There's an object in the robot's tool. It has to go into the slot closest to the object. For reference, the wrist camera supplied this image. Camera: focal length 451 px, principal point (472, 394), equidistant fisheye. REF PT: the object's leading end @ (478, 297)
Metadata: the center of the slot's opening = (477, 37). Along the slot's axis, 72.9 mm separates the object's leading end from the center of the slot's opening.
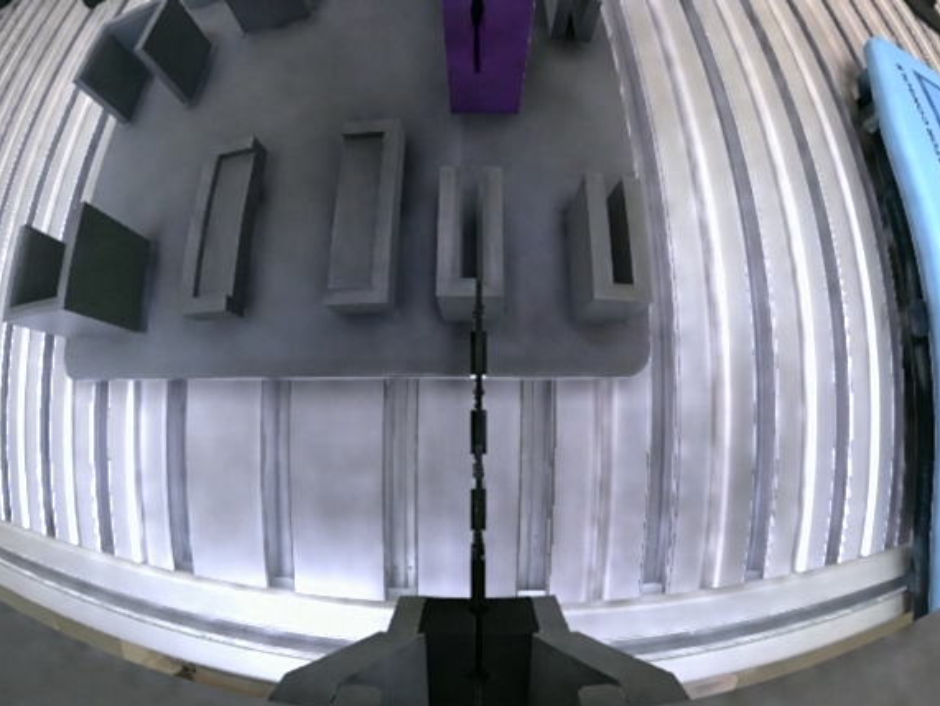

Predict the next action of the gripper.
Shift the object 2.7 mm nearer to the camera. Then push it straight in.

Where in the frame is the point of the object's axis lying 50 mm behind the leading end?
(480, 540)

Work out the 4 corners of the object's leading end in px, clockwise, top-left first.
(475, 277), (482, 277), (480, 311), (475, 311)

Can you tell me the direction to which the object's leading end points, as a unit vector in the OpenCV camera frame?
[-0.01, -1.00, 0.02]

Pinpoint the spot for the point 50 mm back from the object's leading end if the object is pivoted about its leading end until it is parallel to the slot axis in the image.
(478, 542)

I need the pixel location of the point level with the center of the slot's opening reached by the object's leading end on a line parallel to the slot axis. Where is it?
(476, 44)
